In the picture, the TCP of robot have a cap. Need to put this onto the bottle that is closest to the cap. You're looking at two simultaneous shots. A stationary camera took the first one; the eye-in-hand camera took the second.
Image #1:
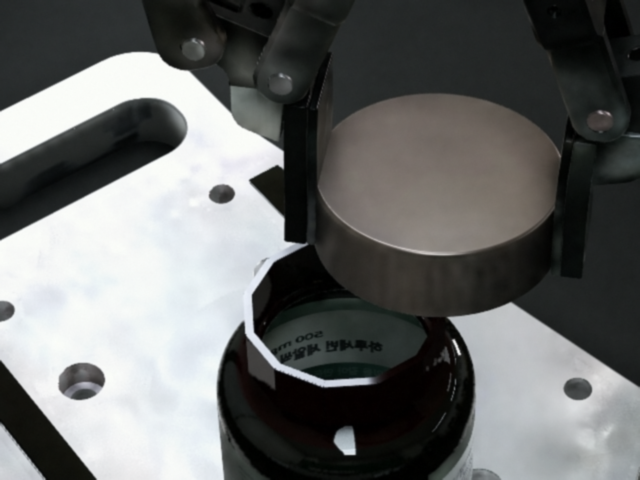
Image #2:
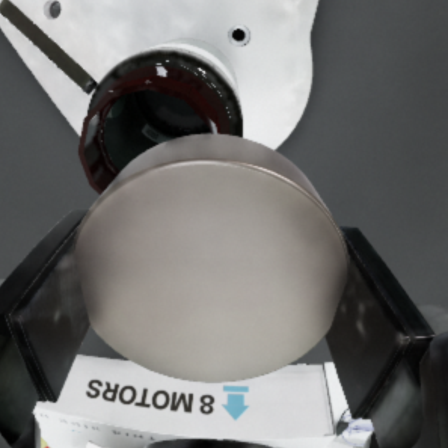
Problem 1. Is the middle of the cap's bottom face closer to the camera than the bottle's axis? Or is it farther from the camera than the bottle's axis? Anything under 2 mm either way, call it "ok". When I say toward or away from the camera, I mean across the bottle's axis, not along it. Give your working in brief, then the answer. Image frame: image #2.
Image #2: leading end at (211, 249), bottle at (147, 157)
Image #1: leading end at (436, 232), bottle at (343, 307)
Let g be the gap along the axis, d the offset away from image #2's camera, and s the offset to the right in image #2
s ≈ 23.2 mm
In image #2 it looks 11.9 mm out along the axis: 0.44 g + 0.87 d - 0.21 s = 11.9
In image #1 it looks 16.0 mm out along the axis: 0.65 g - 0.69 d - 0.32 s = 16.0
Solving: g = 36.8 mm, d = 0.7 mm
Final answer: ok
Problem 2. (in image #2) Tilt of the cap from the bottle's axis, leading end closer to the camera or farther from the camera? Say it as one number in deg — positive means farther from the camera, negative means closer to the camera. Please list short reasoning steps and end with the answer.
If it were straight, the cap would be seen about 39° from end-on
It's seen about 32° from end-on
Its back end leans 39 - 32 = 7° closer to the camera, so its leading end points farther from the camera
Final answer: +7
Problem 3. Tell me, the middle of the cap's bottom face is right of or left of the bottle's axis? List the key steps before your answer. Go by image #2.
Leading end at (211, 249), bottle at (147, 157)
Gap along the axis ≈ 36.8 mm
Pushed straight on, it lands at (216, 178)
Its miss has a component of 72.1 px right
Scale that way ≈ 3.11 px/mm
Offset = 72.1 / 3.11 = 23.2 mm
Final answer: right
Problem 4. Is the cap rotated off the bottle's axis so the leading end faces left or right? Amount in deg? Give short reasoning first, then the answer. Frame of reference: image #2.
Leading end at (211, 249)
10 mm back along its center line: (209, 275)
If it were straight, that would be at (209, 279)
The difference has a component of 1.1 px left
At about 4.75 px/mm, that's 1.1 / 4.75 = 0.2 mm
Its back end leans asin(0.2 / 10) = 1° that way, so its leading end points right
Final answer: right, 1°
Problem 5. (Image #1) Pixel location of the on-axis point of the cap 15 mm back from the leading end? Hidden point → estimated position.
(438, 180)
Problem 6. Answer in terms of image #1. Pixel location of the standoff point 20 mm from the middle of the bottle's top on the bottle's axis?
(342, 251)
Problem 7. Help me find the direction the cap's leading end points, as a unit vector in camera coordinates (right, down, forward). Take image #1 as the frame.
[0.00, 0.75, 0.67]
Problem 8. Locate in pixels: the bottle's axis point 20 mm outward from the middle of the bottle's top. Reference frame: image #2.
(132, 186)
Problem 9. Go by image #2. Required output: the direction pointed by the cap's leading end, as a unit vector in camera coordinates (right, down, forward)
[0.04, -0.43, 0.90]
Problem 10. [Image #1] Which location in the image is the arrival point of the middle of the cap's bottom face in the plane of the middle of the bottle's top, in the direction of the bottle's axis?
(434, 338)
